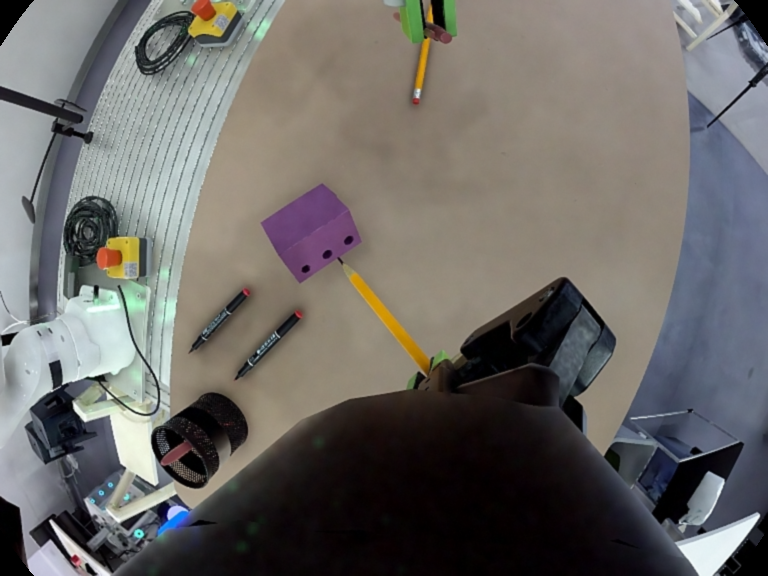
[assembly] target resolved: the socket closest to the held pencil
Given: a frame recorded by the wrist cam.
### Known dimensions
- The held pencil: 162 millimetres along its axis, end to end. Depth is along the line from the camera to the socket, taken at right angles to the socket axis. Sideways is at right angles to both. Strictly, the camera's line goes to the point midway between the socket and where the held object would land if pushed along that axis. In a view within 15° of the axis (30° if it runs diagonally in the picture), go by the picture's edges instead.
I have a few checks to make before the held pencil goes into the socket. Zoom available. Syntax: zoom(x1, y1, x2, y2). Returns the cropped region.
zoom(310, 200, 410, 300)
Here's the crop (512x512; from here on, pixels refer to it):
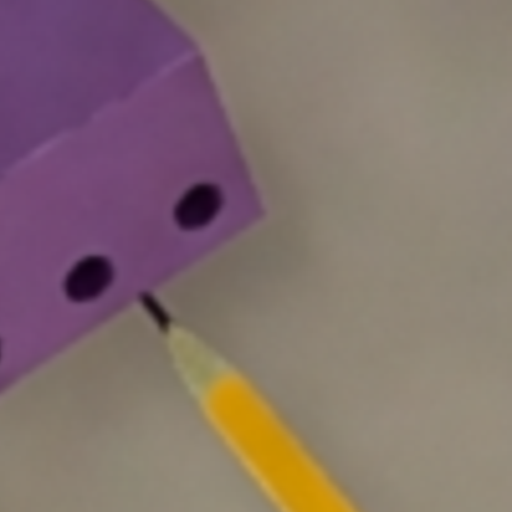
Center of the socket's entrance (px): (89, 278)
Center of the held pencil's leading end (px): (142, 294)
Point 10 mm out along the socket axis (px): (118, 316)
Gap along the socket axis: 8.1 mm
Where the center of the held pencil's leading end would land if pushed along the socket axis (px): (118, 264)
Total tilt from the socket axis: 1°
